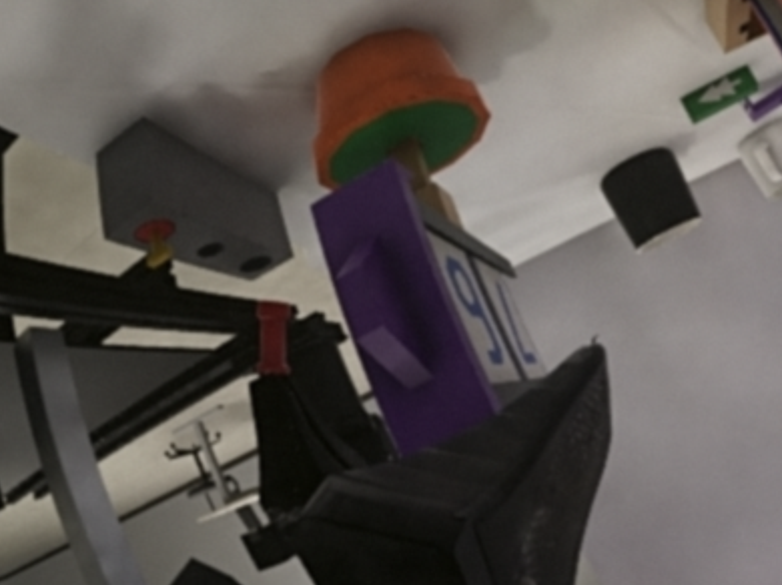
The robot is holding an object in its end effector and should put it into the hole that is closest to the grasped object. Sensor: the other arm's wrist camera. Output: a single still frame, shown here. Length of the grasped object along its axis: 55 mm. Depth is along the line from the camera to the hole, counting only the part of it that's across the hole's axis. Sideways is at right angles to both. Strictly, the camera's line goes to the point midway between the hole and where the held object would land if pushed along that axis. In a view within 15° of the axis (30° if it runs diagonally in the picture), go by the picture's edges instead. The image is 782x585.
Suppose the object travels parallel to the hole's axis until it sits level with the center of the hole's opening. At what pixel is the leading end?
(262, 263)
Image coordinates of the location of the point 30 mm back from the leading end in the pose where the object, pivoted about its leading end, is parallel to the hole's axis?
(290, 350)
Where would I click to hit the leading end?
(274, 301)
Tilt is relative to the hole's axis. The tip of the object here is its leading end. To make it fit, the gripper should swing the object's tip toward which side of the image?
Left
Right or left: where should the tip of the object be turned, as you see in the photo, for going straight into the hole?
left
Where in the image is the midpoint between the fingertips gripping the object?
(269, 377)
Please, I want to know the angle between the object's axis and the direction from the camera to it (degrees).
87 degrees
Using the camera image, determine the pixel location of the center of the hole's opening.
(255, 264)
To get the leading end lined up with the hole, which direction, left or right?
left
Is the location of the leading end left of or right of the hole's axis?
right
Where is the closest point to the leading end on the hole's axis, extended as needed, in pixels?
(267, 302)
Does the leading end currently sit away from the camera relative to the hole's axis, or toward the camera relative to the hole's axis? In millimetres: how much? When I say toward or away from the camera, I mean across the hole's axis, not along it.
Unclear from this view: somewhere between 3.0 mm toward and 11.0 mm away. I'd look again from closer, or from another side.
